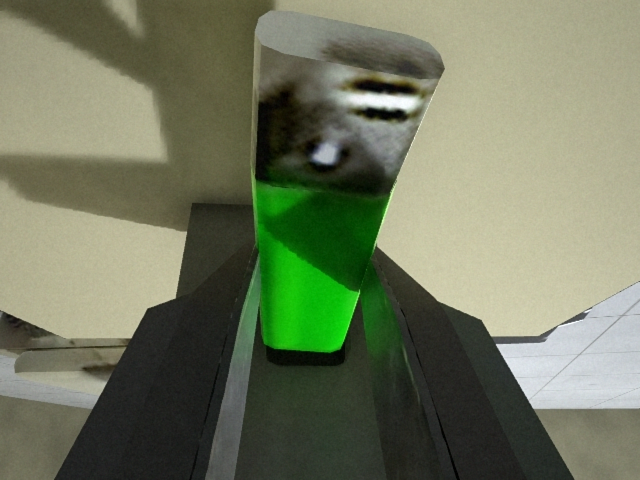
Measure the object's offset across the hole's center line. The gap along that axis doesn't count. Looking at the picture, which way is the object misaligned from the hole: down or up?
Up
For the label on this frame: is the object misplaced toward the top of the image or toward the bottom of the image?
Top
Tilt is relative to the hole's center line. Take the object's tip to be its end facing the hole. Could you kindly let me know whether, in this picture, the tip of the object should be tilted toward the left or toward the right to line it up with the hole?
The tip should be tilted toward the right.
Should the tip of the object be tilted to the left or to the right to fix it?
The tip should be tilted to the right.
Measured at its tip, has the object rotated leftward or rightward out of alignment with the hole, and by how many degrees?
Leftward, 1.5°
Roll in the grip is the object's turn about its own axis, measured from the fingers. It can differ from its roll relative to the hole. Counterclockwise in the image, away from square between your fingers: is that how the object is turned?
No
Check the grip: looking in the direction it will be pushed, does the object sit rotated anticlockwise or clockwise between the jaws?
It sits rotated clockwise between the jaws.
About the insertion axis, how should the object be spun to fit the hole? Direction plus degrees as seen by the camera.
CCW 3.1°
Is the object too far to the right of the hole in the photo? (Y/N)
N
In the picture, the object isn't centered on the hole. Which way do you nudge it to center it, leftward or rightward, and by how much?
Rightward, 1.6 mm
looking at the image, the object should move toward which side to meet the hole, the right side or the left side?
the right side
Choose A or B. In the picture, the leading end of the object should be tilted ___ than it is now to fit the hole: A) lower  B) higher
B
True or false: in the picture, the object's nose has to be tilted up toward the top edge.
True
